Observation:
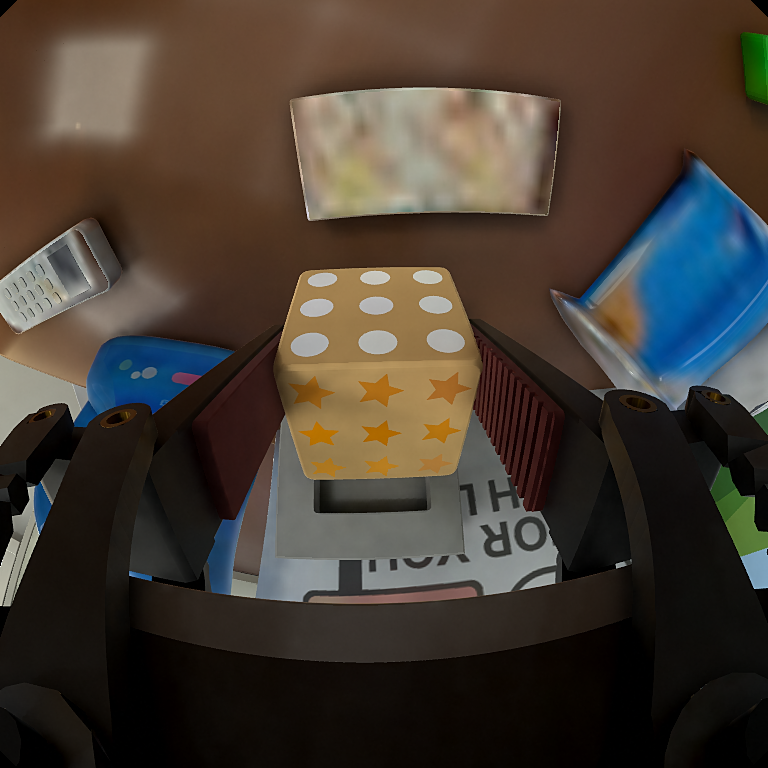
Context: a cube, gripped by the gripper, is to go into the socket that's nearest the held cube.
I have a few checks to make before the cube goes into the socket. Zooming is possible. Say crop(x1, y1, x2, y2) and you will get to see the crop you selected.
crop(270, 230, 650, 610)
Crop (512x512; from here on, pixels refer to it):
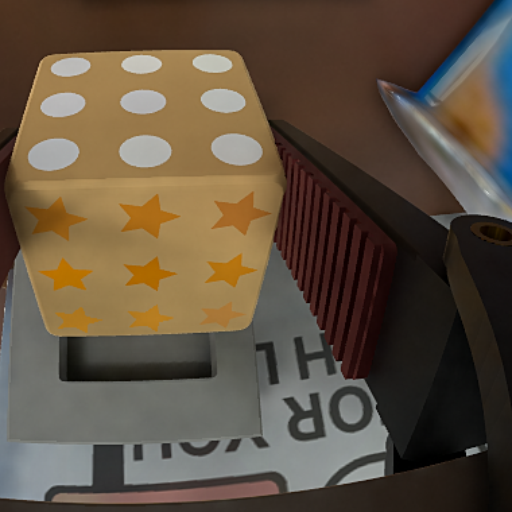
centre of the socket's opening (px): (135, 304)
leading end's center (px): (146, 258)
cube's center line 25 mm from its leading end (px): (145, 199)
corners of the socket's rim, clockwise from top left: (62, 236), (206, 231), (217, 377), (58, 381)
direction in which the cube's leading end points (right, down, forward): [0.00, 0.71, 0.70]
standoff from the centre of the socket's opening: 35.1 mm
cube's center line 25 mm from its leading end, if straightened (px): (144, 224)
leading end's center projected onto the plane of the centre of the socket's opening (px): (147, 291)
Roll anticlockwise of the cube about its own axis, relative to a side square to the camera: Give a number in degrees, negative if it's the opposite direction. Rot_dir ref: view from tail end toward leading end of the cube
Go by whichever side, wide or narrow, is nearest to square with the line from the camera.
+1
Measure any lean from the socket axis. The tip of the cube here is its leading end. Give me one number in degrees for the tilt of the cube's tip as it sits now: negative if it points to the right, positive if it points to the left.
+2°
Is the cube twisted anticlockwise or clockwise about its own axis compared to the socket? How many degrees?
0 degrees
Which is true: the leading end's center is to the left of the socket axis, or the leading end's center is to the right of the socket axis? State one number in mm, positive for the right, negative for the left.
+4.8
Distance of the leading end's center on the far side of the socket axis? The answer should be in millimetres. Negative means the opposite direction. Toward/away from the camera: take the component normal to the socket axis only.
+4.8
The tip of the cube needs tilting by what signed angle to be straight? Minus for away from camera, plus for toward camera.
-19°
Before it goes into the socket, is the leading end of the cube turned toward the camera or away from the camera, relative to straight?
toward
